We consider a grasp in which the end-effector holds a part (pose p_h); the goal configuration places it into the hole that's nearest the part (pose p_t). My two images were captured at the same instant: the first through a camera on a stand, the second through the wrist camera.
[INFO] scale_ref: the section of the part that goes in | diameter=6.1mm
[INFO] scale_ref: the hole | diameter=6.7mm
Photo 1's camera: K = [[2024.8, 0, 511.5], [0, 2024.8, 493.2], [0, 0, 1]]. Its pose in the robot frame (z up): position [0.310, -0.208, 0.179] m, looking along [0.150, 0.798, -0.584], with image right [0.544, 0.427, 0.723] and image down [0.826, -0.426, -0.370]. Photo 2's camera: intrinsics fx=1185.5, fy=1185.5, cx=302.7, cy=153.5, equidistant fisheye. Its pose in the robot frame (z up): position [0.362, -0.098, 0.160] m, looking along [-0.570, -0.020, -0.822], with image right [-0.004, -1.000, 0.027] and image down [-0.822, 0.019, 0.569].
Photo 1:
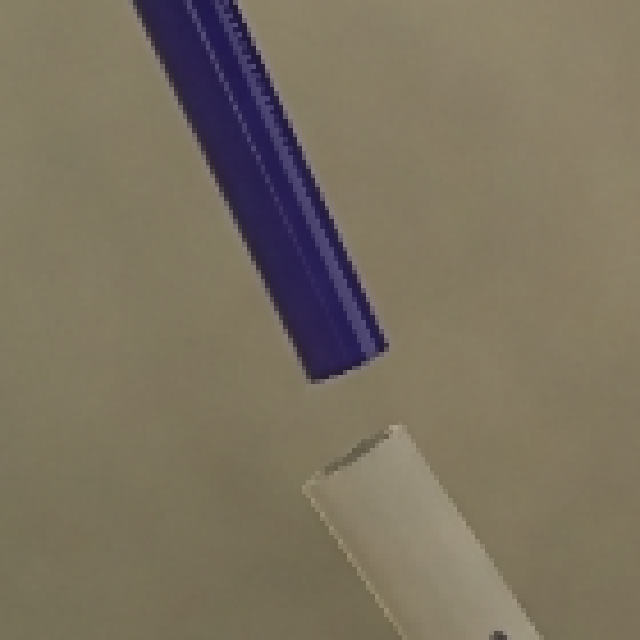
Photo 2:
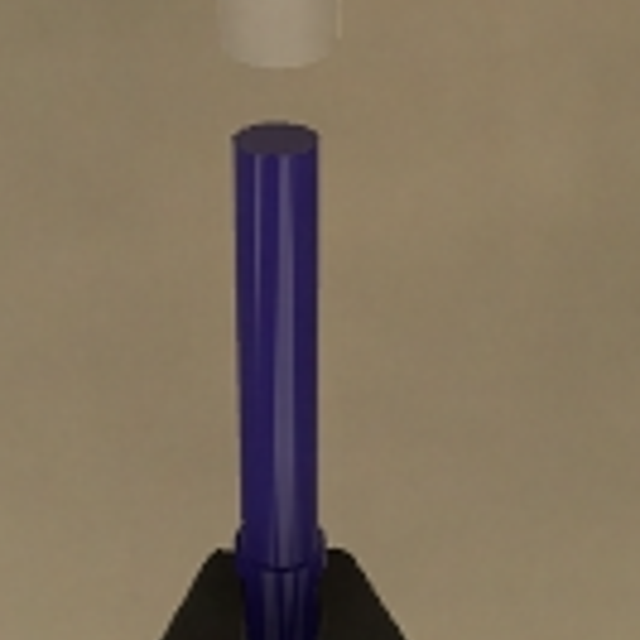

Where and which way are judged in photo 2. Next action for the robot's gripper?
Swing the part's back end 10.6° to the far side, pivoting on its leading end. Move the part 3.9 mm to the far side. Then guide it straight in.

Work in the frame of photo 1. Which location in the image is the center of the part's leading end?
(348, 363)

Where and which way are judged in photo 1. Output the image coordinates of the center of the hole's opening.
(351, 456)

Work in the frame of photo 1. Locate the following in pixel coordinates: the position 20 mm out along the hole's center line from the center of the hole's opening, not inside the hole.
(191, 213)

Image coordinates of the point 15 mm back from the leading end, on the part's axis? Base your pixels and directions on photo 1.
(256, 161)

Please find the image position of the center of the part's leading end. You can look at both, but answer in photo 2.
(276, 138)

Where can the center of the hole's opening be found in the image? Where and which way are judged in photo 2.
(279, 38)

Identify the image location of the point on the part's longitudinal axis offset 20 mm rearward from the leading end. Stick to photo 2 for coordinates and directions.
(278, 381)

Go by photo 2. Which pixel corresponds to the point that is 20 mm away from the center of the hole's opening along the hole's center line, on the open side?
(283, 263)

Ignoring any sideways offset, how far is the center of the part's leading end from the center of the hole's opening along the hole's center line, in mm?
5.7 mm

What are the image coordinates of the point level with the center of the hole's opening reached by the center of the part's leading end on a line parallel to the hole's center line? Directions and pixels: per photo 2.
(274, 67)

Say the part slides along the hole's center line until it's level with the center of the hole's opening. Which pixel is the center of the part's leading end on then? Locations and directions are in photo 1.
(393, 432)

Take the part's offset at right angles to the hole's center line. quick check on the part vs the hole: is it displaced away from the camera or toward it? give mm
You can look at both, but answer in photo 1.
toward the camera, 2.2 mm

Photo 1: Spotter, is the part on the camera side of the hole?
Yes
